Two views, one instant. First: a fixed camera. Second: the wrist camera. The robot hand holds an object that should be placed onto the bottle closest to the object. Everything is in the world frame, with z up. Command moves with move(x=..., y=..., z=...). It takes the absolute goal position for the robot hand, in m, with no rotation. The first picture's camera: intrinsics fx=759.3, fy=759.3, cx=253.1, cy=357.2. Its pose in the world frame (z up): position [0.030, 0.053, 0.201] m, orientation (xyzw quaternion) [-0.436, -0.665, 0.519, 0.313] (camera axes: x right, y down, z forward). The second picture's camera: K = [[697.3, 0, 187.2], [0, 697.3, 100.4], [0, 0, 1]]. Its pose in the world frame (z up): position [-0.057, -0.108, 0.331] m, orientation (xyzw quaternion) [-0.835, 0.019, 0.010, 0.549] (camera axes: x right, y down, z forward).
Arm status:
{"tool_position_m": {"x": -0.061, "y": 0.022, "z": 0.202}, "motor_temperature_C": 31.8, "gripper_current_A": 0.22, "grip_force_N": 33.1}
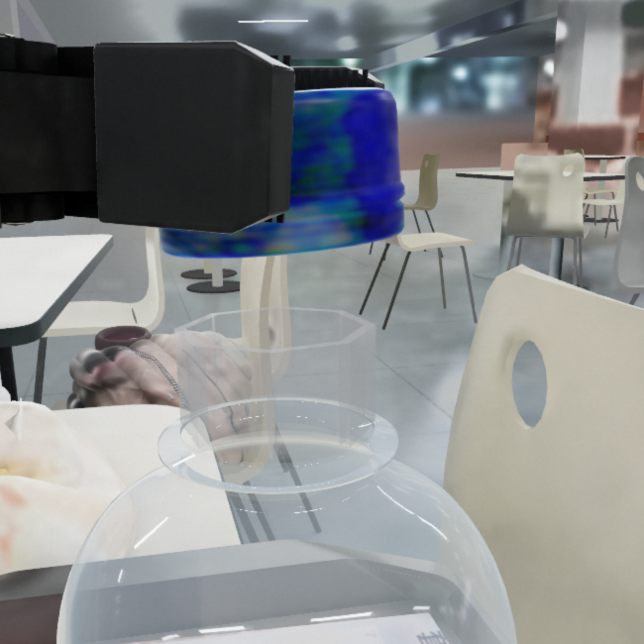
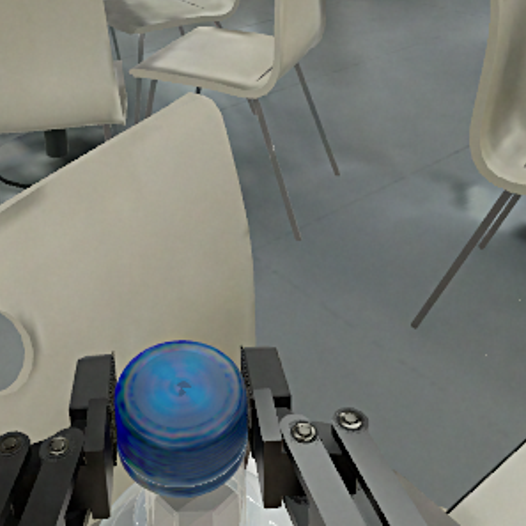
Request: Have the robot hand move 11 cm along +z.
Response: move(x=-0.061, y=0.022, z=0.312)
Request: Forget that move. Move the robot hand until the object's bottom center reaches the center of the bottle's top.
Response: move(x=-0.058, y=0.022, z=0.191)
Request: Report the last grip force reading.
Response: 33.1 N
